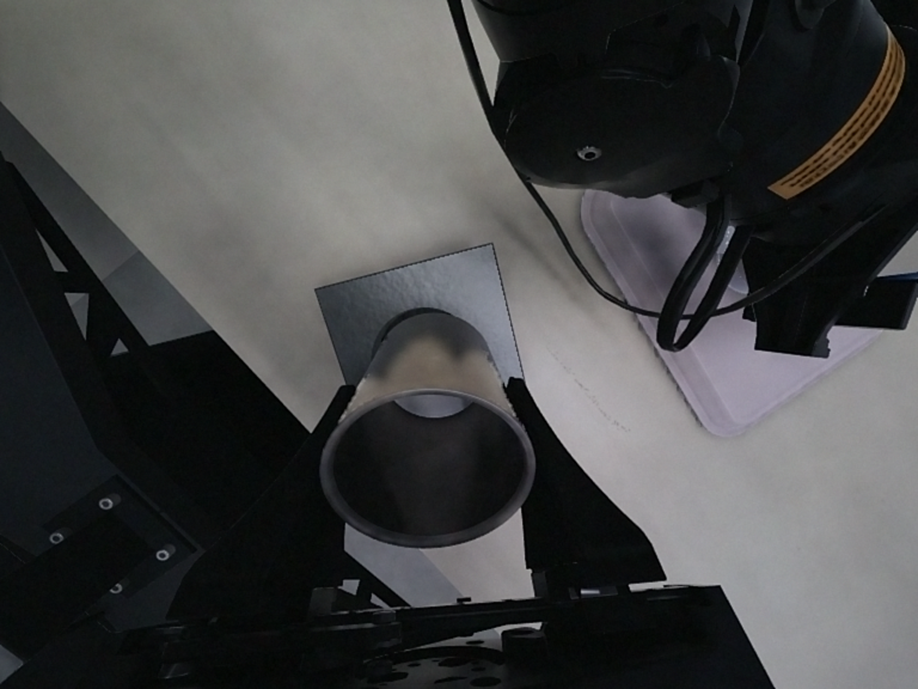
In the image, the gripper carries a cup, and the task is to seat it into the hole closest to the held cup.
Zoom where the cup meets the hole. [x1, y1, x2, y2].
[260, 260, 570, 570]
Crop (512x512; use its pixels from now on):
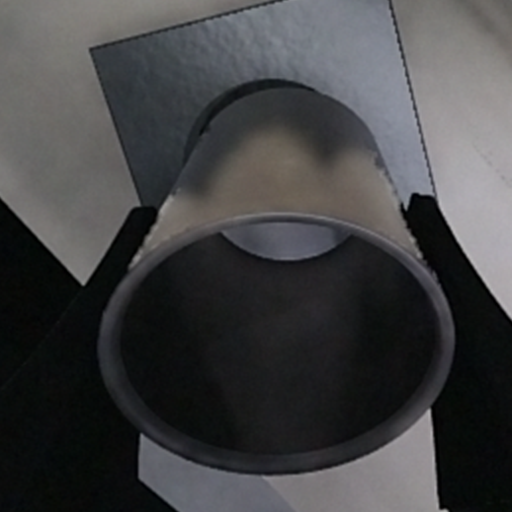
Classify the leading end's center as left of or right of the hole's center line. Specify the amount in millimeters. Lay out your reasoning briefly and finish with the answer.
Leading end at [288, 179], hole at [273, 167]
Gap along the axis ≈ 14.3 mm
Pushed straight in, it lands at [289, 171]
Its miss has a component of 16.4 px right
Scale that way ≈ 2.53 px/mm
Offset = 16.4 / 2.53 = 6.5 mm
So: right, 6.5 mm
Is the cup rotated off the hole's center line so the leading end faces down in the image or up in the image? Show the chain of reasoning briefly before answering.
Leading end at [288, 179]
50 mm back along its center line: [285, 267]
If it were straight, that would be at [283, 222]
The difference has a component of 47.3 px down in the image
At about 3.73 px/mm, that's 47.3 / 3.73 = 12.7 mm
Its back end leans asin(12.7 / 50) = 15° that way, so its leading end points up in the image
So: up
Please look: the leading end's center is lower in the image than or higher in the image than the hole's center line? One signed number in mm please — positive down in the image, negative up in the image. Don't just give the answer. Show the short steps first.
Leading end at [288, 179], hole at [273, 167]
Gap along the axis ≈ 14.3 mm
Pushed straight in, it lands at [289, 171]
Its miss has a component of 3.8 px down in the image
Scale that way ≈ 2.47 px/mm
Offset = 3.8 / 2.47 = 1.5 mm
So: 1.5
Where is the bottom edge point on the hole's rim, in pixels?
[274, 252]
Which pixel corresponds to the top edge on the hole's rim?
[271, 78]
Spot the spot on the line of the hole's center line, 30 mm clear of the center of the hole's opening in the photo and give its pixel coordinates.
[267, 185]
